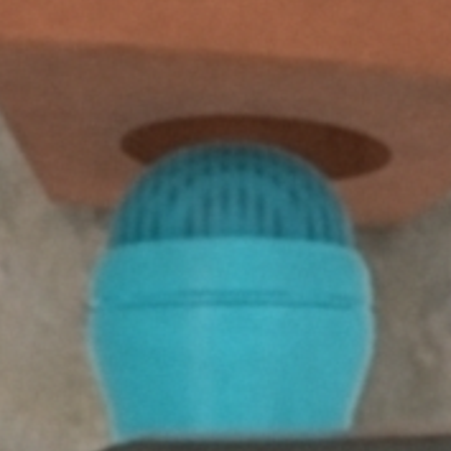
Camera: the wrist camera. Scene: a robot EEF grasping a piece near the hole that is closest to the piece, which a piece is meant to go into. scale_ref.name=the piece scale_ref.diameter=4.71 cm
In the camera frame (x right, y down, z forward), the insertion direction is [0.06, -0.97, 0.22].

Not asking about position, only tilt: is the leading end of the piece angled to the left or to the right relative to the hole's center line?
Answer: left
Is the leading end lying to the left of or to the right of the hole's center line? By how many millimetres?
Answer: 4.4 mm left
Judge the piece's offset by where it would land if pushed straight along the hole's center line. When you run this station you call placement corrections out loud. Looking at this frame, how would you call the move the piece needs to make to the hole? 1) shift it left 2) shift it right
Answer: 2
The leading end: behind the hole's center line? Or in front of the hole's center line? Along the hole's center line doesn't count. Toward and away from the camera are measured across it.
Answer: in front
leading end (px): (230, 148)
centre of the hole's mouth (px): (255, 154)
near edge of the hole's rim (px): (259, 115)
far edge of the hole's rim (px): (252, 183)
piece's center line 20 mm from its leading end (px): (230, 264)
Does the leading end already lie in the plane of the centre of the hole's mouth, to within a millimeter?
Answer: yes
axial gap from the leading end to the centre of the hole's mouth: 0.3 mm
